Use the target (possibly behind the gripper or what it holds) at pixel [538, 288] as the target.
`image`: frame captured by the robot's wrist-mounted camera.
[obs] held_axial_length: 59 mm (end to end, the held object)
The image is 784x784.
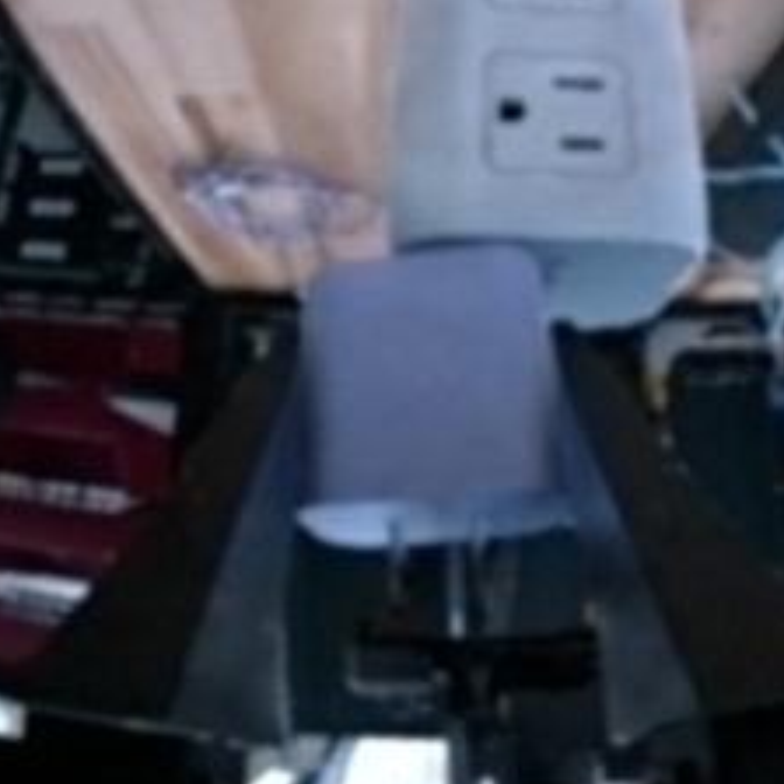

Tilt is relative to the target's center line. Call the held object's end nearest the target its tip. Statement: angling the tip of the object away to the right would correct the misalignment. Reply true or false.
true

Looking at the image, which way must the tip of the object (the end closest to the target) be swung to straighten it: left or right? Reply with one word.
right

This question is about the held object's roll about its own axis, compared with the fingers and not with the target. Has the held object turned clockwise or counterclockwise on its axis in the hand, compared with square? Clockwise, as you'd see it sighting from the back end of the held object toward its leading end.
counterclockwise

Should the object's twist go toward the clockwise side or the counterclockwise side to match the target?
clockwise

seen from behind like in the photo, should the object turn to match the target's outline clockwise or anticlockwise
clockwise

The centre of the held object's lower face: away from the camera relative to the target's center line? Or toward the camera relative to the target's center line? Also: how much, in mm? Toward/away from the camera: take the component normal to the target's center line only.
Can't tell exactly from this view: probably between 20.0 mm toward and 10.0 mm toward. A closer look or another angle would help.

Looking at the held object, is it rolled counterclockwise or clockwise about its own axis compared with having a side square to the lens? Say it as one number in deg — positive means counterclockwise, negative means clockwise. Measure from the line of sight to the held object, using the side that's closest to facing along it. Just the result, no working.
8

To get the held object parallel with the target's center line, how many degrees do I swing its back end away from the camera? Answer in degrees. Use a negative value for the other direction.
14

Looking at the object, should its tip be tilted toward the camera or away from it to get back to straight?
toward

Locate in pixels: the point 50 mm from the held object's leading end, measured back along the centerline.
(438, 565)

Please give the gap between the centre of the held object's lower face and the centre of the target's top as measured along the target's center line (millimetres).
6.0 mm

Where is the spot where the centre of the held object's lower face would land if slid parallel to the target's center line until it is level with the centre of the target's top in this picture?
(425, 261)
